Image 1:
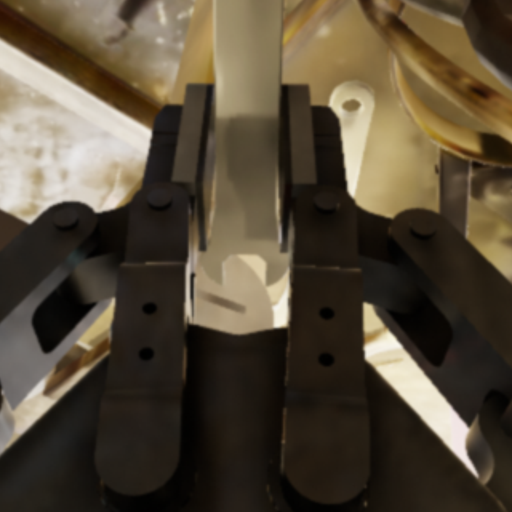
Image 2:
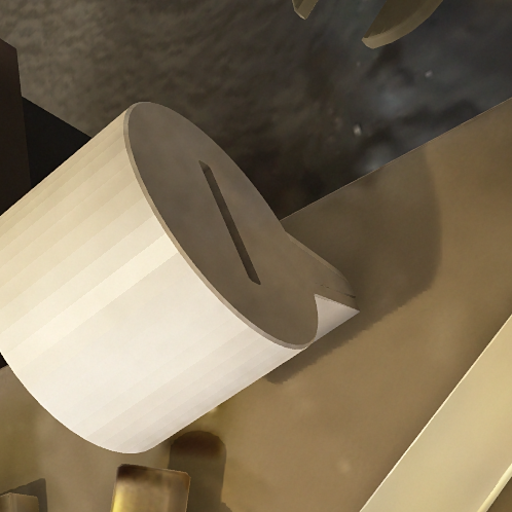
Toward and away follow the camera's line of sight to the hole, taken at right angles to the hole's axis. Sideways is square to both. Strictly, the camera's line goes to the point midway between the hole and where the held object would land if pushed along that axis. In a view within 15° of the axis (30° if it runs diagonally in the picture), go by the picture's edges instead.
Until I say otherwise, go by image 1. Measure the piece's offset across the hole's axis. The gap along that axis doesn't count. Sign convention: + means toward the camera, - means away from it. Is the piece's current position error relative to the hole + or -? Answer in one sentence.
The error is +.

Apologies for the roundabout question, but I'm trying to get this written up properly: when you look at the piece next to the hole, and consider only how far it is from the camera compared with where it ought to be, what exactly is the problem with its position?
It's too close to the camera

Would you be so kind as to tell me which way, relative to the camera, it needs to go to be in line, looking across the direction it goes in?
Away from the camera

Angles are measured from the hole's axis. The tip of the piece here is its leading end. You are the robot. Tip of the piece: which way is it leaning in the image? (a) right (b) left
a

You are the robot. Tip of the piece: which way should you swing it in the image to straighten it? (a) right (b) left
b

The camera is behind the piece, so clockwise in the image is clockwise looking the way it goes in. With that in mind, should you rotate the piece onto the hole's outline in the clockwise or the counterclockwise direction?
Rotate it in the clockwise direction.

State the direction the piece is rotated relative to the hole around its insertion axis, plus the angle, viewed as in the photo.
counterclockwise, 2°
